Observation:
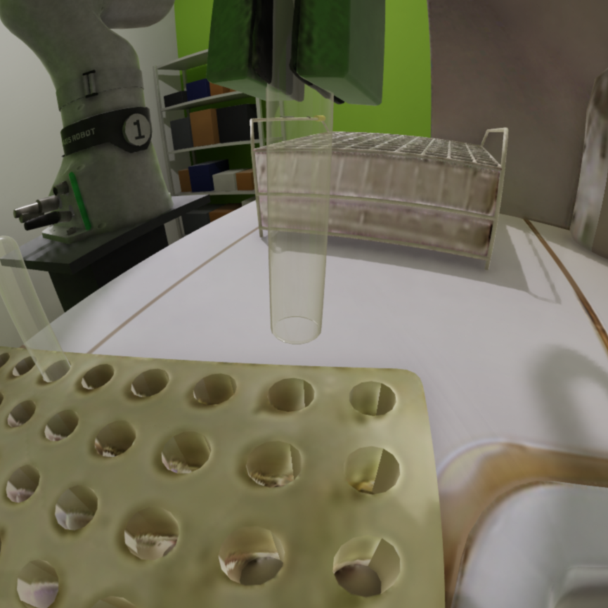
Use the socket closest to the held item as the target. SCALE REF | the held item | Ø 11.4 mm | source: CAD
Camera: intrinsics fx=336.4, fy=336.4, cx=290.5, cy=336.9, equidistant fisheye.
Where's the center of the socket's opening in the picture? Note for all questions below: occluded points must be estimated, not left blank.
[291, 394]
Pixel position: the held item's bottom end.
[296, 329]
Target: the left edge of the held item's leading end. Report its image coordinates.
[270, 330]
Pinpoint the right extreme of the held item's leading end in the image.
[321, 329]
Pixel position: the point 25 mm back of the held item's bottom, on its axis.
[298, 221]
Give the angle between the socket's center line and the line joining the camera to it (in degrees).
45
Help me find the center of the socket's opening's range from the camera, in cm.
8.8 cm
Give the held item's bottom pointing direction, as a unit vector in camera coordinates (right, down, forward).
[-0.01, 0.80, 0.60]
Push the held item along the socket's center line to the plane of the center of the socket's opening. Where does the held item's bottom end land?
[300, 391]
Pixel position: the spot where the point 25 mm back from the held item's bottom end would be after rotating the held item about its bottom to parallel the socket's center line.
[288, 220]
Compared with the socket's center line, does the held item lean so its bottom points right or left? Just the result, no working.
Left
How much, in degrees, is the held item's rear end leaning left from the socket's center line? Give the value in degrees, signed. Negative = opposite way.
-4
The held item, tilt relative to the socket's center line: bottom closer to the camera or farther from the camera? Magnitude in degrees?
1 degree farther
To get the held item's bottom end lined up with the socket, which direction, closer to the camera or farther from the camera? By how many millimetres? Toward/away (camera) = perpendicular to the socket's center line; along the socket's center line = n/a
0.6 mm closer
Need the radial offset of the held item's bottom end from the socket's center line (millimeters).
2.4
